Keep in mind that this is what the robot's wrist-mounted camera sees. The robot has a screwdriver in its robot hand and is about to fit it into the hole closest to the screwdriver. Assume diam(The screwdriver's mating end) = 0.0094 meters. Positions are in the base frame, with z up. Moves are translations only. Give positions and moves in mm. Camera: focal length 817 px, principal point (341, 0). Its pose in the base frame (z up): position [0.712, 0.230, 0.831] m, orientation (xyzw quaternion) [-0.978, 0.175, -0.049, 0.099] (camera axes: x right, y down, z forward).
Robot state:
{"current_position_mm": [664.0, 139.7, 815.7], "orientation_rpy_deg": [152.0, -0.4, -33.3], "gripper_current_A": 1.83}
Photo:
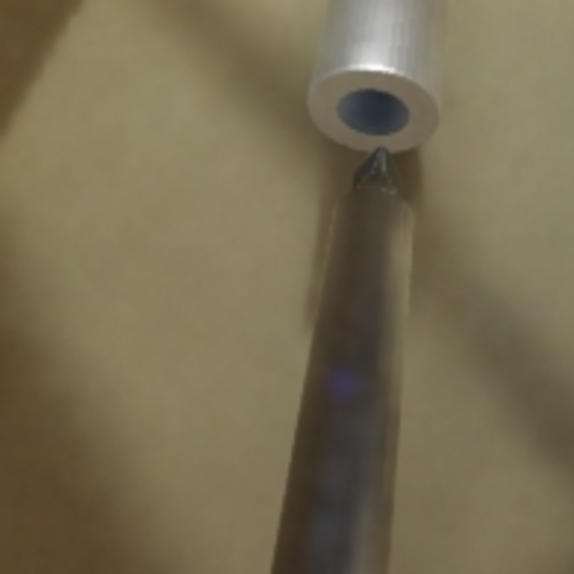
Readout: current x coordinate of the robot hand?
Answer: 664.0

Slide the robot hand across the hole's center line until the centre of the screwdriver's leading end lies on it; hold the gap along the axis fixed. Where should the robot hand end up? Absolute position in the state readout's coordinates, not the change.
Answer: [661.7, 138.6, 812.3]

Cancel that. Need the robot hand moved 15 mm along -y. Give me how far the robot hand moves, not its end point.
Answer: [0.0, -15.0, 0.0]
